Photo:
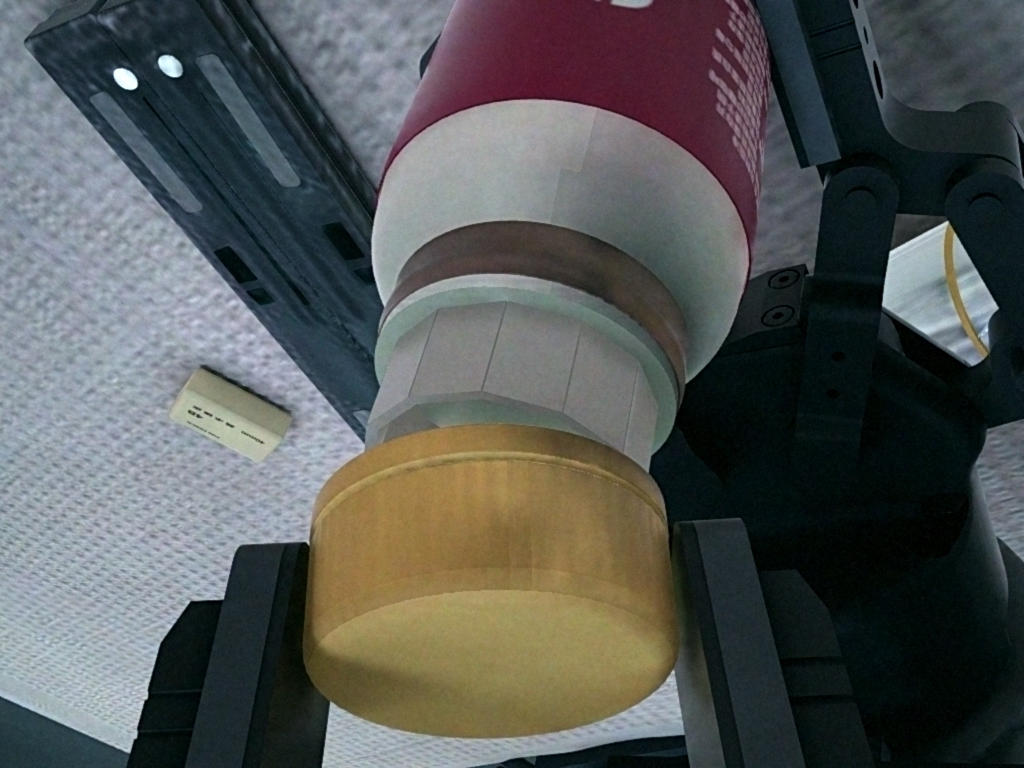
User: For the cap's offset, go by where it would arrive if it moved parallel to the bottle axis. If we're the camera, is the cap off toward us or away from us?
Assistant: toward us
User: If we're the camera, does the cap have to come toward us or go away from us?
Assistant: away from us
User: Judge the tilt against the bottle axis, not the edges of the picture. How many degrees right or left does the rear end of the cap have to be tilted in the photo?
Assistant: 14° left.
